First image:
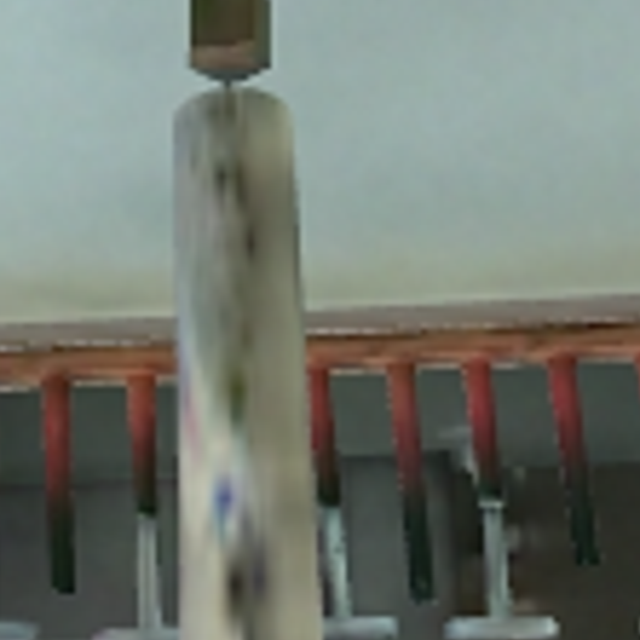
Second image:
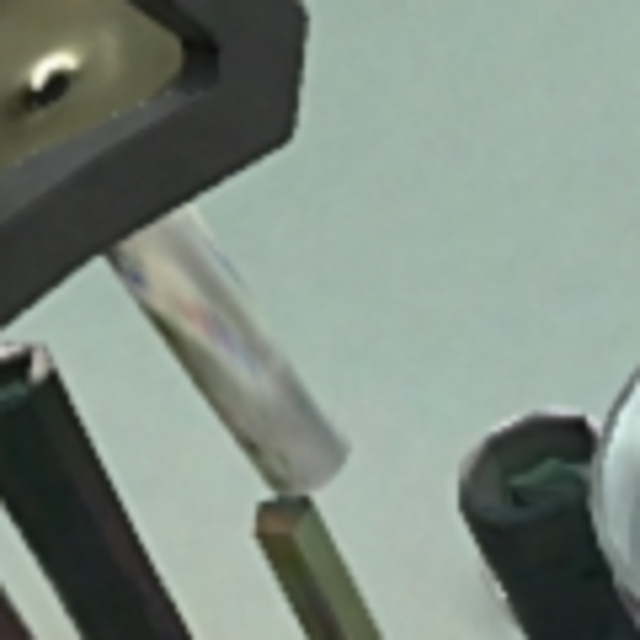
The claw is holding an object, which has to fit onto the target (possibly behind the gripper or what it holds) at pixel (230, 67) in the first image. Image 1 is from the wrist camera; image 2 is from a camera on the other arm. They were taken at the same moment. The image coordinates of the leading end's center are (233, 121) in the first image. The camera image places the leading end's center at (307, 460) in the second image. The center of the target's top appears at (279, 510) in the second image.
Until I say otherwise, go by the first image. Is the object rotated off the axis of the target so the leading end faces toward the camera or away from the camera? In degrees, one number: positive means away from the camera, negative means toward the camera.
7.5

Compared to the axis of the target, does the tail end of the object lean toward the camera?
Yes

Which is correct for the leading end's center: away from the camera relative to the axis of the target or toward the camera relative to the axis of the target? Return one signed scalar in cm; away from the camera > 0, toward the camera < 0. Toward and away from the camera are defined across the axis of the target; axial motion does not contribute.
0.74

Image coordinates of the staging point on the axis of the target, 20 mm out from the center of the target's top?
(236, 259)

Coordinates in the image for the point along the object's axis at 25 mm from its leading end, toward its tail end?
(241, 343)

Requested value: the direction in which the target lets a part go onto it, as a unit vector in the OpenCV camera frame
[-0.04, -0.96, 0.27]

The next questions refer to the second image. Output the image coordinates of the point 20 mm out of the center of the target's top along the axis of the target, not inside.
(221, 397)

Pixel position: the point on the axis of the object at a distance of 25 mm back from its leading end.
(219, 334)

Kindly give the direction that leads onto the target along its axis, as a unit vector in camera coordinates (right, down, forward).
[0.42, 0.71, 0.57]

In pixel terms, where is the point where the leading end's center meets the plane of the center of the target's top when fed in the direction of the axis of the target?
(313, 473)

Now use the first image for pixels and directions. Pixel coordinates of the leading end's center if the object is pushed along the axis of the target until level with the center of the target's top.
(232, 100)
